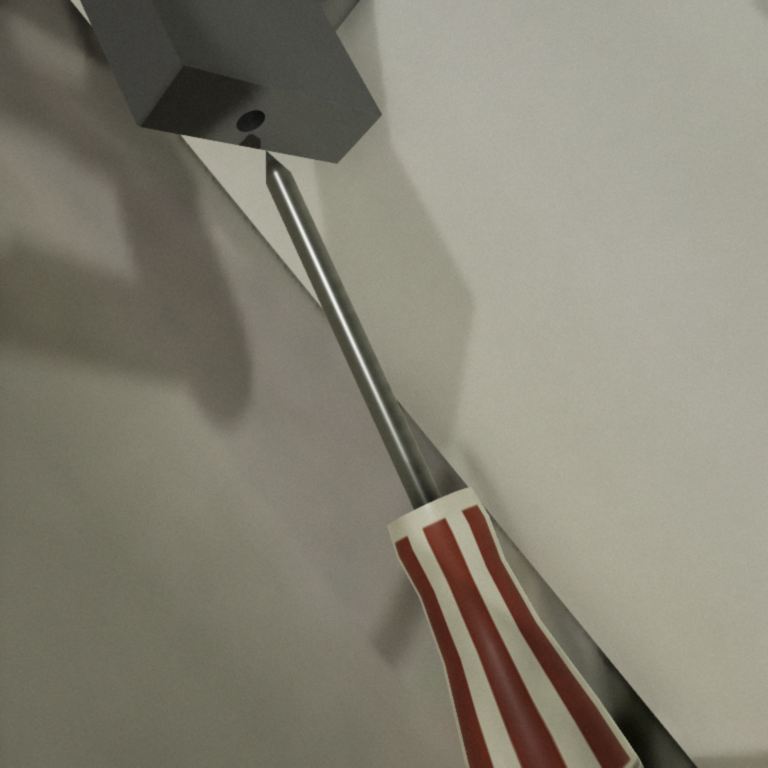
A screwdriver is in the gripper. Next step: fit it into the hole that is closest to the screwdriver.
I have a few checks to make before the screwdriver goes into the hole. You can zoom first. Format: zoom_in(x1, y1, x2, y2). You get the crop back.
zoom_in(170, 70, 410, 310)
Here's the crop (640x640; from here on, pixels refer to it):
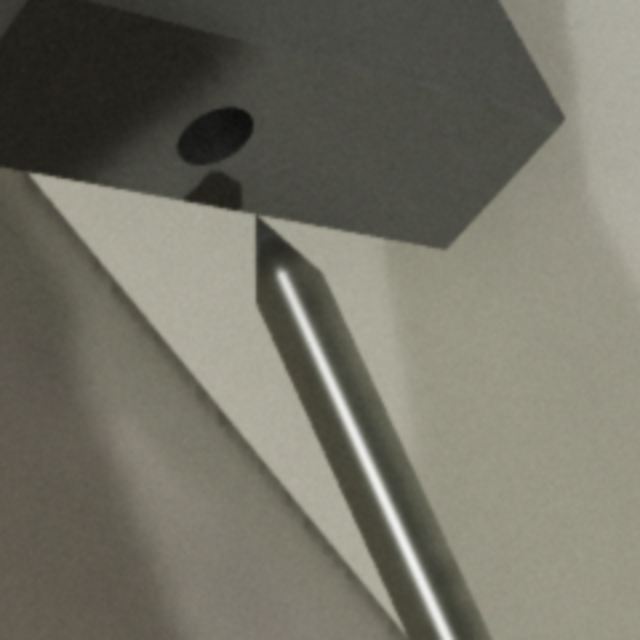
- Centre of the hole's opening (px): (215, 136)
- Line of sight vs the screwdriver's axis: 61°
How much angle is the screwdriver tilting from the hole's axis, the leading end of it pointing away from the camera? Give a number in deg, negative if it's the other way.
-5
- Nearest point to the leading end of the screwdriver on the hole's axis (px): (253, 212)
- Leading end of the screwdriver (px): (255, 213)
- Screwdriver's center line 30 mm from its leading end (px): (409, 553)
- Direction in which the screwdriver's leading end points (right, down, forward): [-0.41, -0.89, 0.22]
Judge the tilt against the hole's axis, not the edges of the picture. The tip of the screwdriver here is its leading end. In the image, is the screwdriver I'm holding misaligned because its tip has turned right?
Yes
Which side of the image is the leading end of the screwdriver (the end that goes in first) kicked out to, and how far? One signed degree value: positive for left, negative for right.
-2°
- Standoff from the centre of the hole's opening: 7.5 mm
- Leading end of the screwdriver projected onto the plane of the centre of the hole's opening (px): (217, 137)
